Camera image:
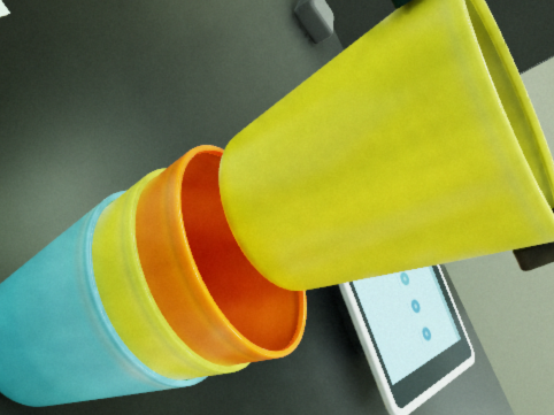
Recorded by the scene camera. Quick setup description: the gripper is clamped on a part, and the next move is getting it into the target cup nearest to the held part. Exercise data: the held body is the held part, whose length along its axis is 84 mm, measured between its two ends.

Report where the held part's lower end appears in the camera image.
[263, 216]

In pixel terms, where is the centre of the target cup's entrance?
[249, 248]

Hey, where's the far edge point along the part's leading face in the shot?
[293, 204]

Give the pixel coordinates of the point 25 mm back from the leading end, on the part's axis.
[326, 187]

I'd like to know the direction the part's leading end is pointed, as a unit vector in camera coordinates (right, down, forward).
[-0.76, 0.31, 0.57]

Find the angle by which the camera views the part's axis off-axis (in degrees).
62

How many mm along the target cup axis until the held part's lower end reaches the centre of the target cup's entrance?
7.7 mm

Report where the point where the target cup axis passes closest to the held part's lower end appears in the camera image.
[268, 240]

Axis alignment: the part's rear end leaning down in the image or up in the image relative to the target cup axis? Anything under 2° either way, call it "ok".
ok

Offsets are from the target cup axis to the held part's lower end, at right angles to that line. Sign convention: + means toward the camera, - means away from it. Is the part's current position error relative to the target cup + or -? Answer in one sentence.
The error is -.

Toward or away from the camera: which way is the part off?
Away from the camera

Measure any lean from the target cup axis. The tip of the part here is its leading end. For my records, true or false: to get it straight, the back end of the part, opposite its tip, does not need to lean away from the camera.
False

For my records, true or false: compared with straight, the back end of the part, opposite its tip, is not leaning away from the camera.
True
